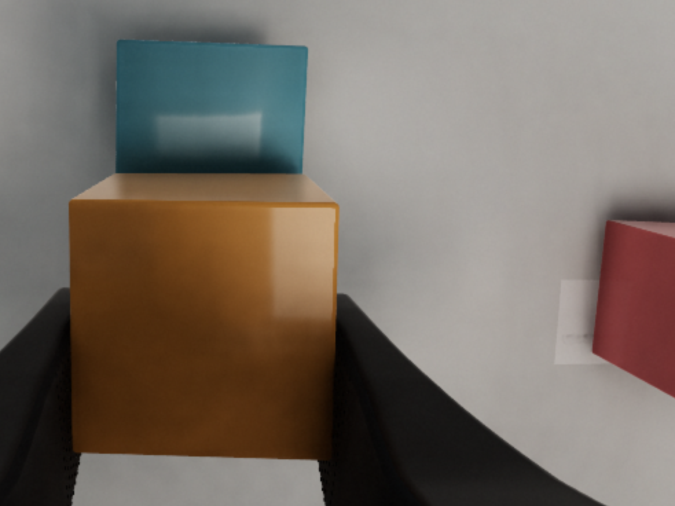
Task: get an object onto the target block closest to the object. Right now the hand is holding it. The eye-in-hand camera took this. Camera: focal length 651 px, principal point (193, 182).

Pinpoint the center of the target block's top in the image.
(211, 138)
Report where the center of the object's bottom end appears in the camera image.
(208, 267)
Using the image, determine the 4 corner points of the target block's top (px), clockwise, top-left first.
(115, 37), (310, 44), (301, 234), (112, 232)
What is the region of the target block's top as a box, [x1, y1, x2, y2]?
[112, 37, 310, 234]
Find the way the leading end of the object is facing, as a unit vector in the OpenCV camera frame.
[0.05, -0.12, 0.99]
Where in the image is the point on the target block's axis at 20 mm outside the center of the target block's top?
(223, 143)
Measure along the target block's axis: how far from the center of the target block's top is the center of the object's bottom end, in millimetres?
Unclear from nearly end-on: about 0 to 9 mm. A side view would help.
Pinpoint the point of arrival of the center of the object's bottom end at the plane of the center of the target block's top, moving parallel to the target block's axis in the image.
(206, 263)
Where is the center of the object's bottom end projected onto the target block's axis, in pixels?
(213, 139)
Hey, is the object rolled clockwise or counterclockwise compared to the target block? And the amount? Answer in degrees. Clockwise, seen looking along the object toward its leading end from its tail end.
counterclockwise, 1°
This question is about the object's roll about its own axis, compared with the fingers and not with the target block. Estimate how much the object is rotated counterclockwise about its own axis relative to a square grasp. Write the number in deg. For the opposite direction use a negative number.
1
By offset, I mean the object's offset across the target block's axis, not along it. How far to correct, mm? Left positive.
-1.0 mm
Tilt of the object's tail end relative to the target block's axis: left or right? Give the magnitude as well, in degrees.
left, 8°
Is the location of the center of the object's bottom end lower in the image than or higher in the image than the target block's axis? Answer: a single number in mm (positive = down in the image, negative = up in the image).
26.9
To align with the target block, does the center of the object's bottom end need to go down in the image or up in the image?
up
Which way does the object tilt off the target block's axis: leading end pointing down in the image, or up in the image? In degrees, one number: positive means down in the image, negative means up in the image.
0
